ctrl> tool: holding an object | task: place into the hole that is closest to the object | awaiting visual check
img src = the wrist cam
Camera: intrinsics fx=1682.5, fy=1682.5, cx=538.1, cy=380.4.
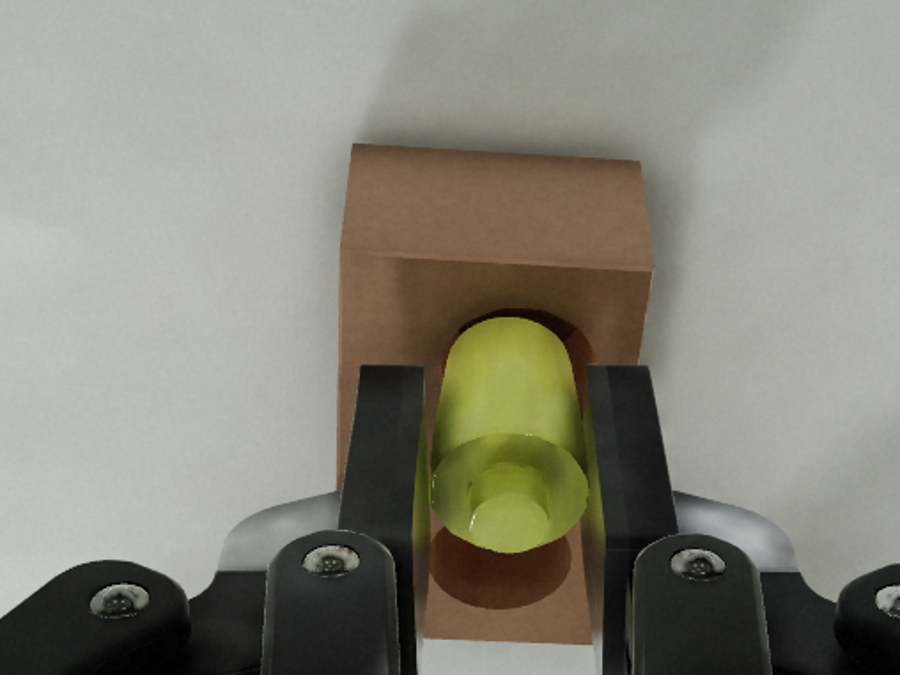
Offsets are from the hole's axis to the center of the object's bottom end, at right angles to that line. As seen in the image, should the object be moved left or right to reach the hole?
Right

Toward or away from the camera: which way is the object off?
Toward the camera

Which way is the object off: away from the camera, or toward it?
toward
